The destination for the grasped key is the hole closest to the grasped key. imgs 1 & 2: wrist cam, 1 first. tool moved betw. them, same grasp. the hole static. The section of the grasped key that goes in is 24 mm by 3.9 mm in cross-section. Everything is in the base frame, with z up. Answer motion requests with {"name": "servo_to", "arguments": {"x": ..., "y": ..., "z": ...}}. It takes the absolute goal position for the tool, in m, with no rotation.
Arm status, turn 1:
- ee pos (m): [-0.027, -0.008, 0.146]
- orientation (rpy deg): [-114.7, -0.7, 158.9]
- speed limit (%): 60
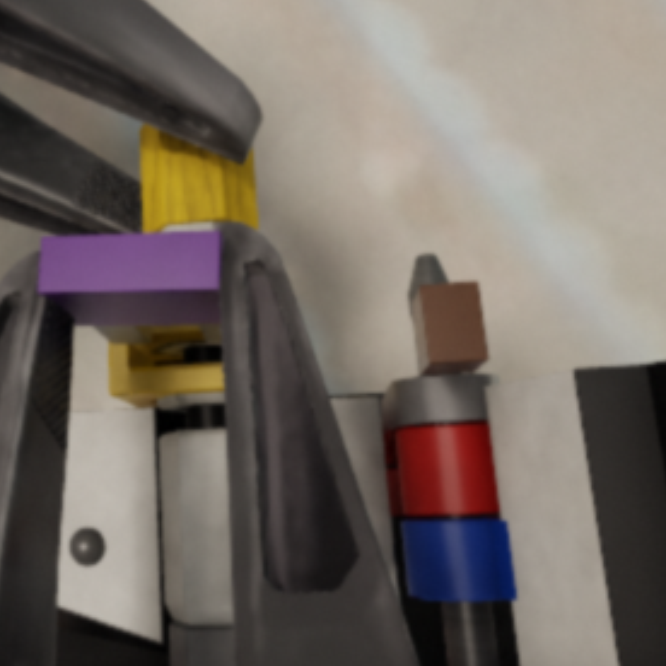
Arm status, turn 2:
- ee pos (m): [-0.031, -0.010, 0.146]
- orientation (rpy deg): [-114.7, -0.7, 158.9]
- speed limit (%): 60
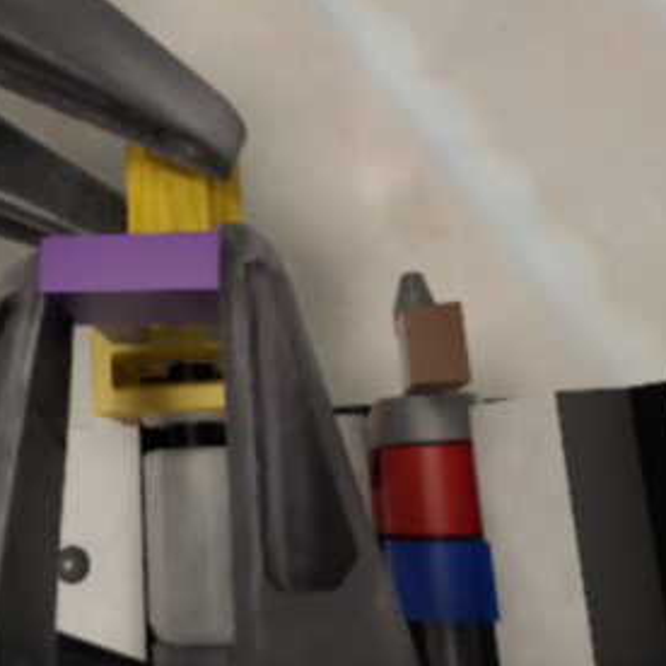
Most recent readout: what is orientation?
[-114.7, -0.7, 158.9]

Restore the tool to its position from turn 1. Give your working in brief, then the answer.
Now at [-0.031, -0.010, 0.146]
Move by [0.004, 0.002, 0.000]
x: -0.031 + 0.004 = -0.027
y: -0.010 + 0.002 = -0.008
z: 0.146 + 0.000 = 0.146
So: {"name": "servo_to", "arguments": {"x": -0.027, "y": -0.008, "z": 0.146}}
